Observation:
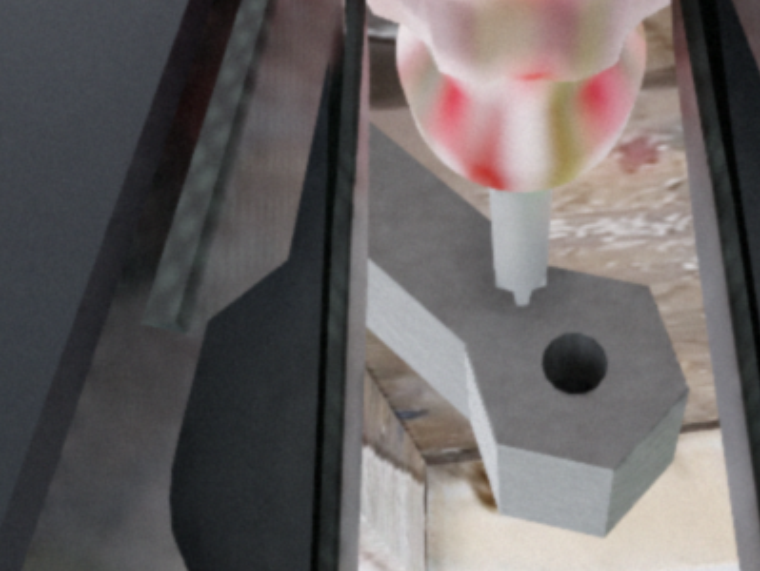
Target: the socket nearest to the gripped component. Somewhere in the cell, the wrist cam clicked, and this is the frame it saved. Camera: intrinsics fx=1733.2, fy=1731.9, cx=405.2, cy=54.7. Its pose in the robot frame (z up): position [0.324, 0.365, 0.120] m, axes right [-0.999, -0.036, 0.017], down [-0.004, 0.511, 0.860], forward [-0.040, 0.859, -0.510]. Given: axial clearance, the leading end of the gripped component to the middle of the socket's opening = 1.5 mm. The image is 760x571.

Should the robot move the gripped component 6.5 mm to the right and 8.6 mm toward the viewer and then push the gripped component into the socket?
Not yet. Swing the gripped component's rear end 11 degrees away from the viewer, pivoting on its leading end. Then make that move, and slide it straight in.
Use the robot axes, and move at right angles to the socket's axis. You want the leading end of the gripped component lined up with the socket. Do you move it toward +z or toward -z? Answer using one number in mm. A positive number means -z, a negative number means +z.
-9.1
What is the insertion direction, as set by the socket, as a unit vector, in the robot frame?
[-0.10, 1.00, 0.00]
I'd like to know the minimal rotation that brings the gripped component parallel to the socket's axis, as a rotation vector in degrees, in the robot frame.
[11, 1, 0]
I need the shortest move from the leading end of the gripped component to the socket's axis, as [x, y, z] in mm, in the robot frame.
[-5.8, -0.6, 9.1]
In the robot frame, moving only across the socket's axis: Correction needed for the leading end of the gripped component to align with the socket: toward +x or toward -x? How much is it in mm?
-x, 5.8 mm
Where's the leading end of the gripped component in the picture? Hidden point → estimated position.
[520, 287]
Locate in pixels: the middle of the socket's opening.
[574, 363]
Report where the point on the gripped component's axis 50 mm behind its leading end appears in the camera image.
[521, 169]
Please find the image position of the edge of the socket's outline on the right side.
[607, 364]
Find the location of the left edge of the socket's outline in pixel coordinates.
[541, 362]
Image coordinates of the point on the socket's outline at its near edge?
[574, 394]
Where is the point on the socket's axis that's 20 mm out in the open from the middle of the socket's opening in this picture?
[578, 296]
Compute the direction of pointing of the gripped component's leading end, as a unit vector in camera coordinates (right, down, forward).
[0.06, 0.34, 0.94]
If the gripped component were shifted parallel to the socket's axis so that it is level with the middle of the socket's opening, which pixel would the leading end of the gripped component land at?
[520, 292]
